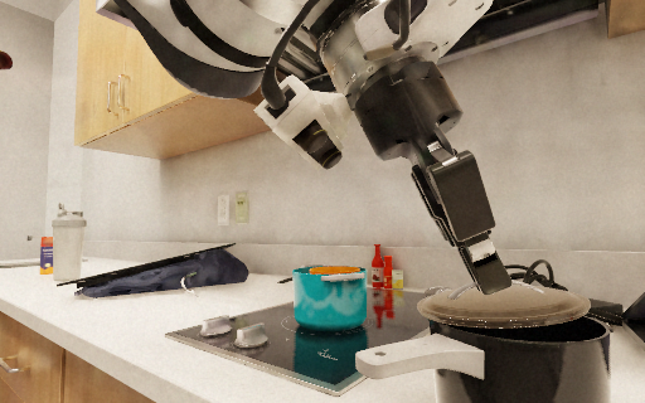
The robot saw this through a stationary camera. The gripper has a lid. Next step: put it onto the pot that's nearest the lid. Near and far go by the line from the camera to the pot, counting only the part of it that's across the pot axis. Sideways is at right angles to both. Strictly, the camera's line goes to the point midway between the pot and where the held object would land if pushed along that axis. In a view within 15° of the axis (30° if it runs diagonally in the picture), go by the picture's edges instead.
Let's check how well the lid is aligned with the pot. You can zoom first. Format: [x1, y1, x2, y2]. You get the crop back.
[295, 53, 645, 403]
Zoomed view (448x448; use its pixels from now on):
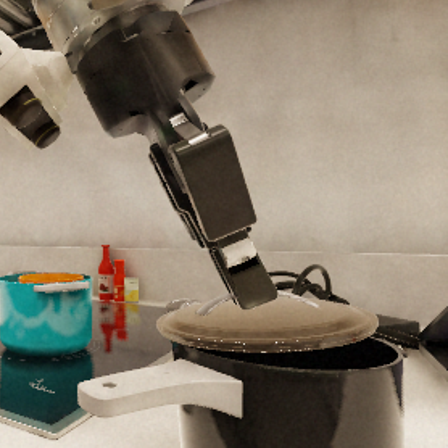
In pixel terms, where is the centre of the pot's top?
(274, 338)
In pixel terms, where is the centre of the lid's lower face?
(257, 325)
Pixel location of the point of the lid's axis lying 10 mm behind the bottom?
(255, 308)
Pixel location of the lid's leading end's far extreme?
(257, 307)
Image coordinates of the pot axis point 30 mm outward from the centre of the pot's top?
(271, 285)
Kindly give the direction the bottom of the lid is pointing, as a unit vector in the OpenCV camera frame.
[0.11, 0.99, -0.10]
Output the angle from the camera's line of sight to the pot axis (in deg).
77
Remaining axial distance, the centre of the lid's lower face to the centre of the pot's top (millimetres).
7.2 mm
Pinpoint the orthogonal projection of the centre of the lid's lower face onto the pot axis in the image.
(274, 326)
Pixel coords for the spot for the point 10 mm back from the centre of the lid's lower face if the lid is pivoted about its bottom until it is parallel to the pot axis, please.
(256, 307)
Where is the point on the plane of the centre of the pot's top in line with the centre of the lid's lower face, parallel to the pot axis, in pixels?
(258, 338)
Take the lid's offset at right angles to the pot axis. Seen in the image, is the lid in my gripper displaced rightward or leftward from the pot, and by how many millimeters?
Leftward, 8.3 mm
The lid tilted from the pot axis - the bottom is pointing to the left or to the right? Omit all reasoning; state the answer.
Right
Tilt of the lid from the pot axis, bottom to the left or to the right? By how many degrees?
6 degrees right
